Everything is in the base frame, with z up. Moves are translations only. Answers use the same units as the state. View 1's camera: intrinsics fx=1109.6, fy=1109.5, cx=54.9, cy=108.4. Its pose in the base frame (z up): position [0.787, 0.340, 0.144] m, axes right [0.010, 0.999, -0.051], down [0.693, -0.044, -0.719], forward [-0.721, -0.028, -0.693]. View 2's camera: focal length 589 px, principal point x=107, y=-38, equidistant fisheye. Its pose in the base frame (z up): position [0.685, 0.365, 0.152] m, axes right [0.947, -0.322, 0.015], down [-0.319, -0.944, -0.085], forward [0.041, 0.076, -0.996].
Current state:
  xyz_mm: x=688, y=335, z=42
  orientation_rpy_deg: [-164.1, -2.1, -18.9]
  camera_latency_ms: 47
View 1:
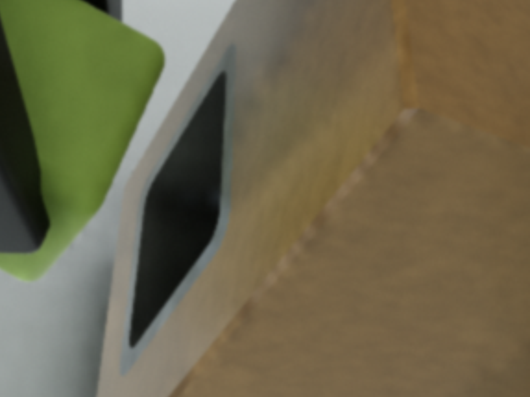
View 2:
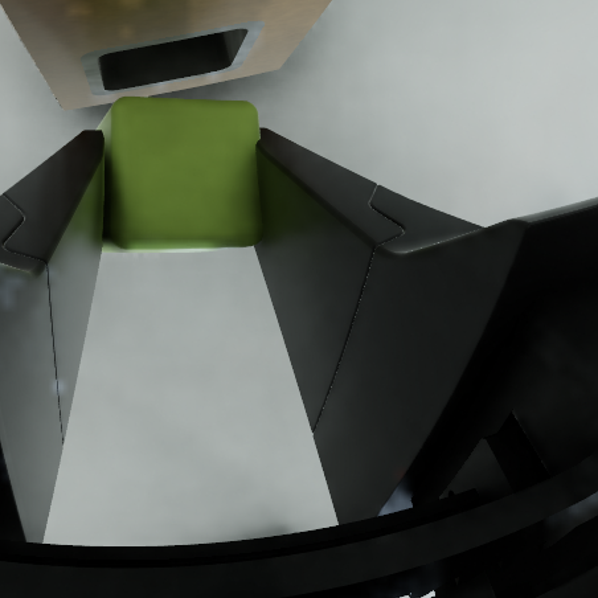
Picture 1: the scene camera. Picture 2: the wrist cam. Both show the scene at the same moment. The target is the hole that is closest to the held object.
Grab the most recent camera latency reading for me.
47 ms

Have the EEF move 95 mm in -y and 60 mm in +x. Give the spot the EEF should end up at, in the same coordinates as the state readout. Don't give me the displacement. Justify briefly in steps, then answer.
Now at x=688, y=335, z=42
Move by x=60, y=-95, z=0
x: 688 + 60 = 748
y: 335 - 95 = 240
z: 42 + 0 = 42
Answer: x=748, y=240, z=42
